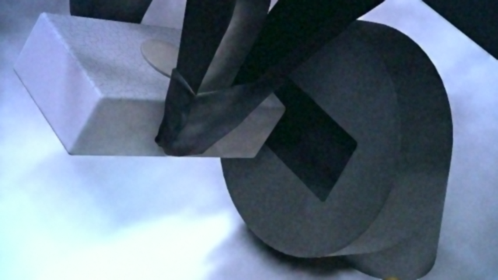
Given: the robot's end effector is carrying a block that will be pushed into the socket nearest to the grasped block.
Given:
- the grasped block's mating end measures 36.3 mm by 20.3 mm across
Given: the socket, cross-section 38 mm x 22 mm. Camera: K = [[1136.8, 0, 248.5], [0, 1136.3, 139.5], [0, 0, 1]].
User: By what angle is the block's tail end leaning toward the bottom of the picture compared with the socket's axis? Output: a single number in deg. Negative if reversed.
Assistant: -0.2
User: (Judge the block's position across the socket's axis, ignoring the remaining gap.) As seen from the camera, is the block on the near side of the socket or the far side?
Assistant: far
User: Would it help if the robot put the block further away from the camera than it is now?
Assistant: No
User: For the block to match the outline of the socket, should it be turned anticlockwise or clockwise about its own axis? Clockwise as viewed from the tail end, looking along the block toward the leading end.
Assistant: Anticlockwise
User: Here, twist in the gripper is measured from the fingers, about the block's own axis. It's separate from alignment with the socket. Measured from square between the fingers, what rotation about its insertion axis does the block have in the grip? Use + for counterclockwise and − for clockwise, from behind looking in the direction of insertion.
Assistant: -5.7°
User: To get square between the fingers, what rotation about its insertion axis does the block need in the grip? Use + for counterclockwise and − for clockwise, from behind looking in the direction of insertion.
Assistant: 5.7°
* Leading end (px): (240, 95)
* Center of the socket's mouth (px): (301, 135)
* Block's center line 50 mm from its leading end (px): (112, 86)
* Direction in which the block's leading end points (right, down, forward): [0.70, 0.02, 0.71]
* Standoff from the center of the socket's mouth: 7.1 mm
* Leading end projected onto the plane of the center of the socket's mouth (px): (256, 96)
